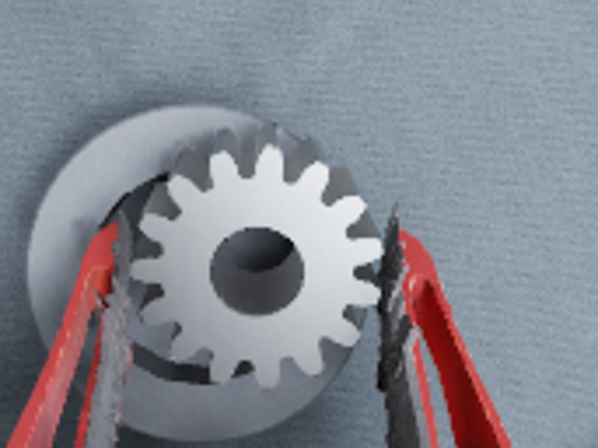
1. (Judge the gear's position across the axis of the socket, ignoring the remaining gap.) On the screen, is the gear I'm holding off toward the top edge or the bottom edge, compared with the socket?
top
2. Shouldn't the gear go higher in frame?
No
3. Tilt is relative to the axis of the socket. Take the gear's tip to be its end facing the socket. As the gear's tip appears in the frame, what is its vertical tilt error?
Tip tilted up
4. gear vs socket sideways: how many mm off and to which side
12 mm, right
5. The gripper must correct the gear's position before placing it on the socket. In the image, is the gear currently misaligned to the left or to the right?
To the right
